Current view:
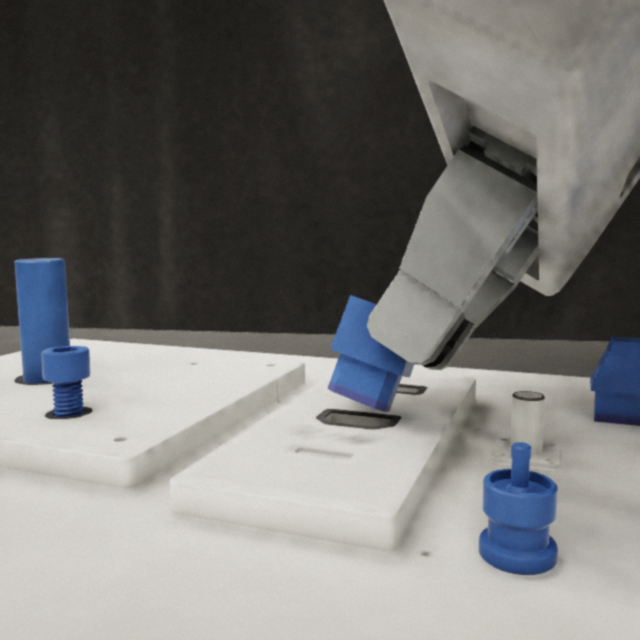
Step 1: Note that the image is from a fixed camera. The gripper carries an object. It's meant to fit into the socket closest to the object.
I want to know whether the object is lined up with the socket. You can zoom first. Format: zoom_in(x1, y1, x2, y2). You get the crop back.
zoom_in(290, 310, 430, 450)
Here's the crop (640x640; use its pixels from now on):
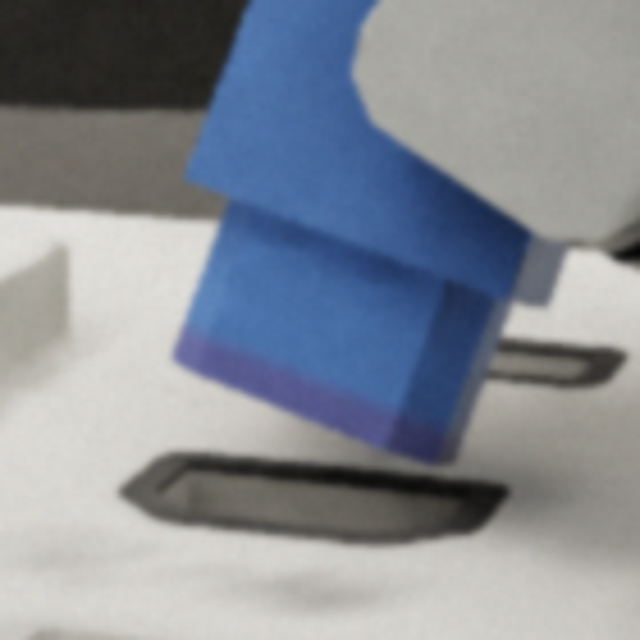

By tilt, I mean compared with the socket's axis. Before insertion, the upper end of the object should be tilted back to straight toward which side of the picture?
Left

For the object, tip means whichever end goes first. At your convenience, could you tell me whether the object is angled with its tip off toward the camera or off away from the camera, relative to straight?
Toward

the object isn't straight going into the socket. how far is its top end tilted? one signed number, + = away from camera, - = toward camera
+11°
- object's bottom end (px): (305, 413)
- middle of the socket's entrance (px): (306, 498)
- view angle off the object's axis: 85 deg
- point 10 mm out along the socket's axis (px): (307, 339)
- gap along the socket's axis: 5.3 mm
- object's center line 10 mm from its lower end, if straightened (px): (306, 253)
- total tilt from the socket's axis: 22 deg
